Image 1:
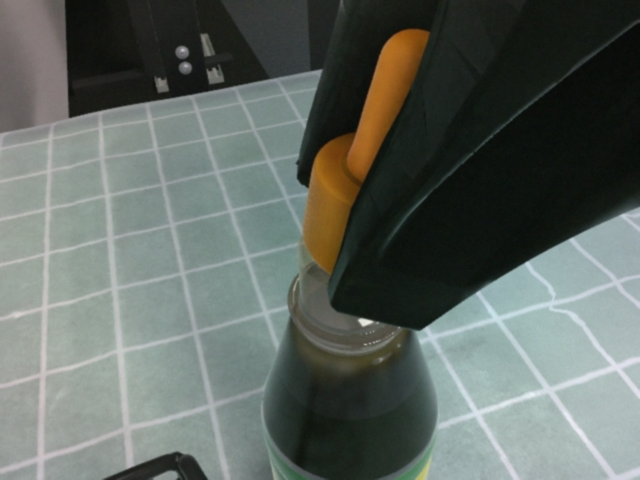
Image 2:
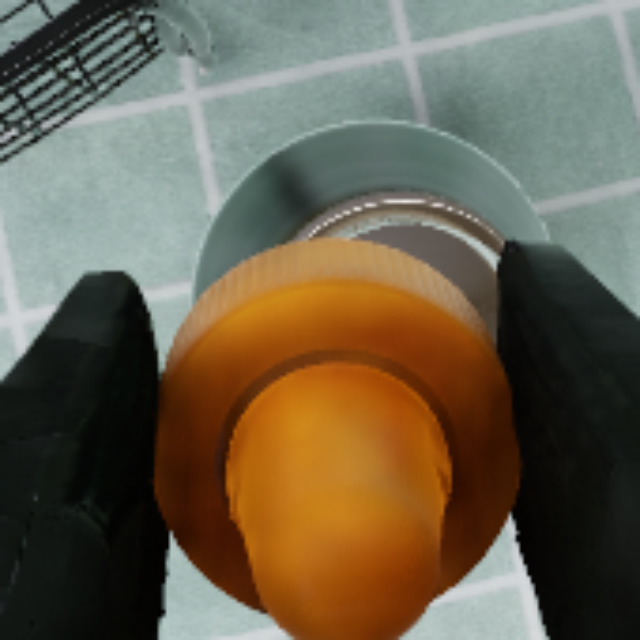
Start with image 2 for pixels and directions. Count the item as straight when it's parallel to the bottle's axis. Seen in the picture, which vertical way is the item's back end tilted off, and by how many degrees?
Down, 8°
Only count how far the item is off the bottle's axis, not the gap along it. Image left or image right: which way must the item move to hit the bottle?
Image right
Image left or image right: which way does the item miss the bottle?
Image left
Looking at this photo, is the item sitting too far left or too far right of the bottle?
It's sitting too far left.
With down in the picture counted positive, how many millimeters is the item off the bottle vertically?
4.2 mm
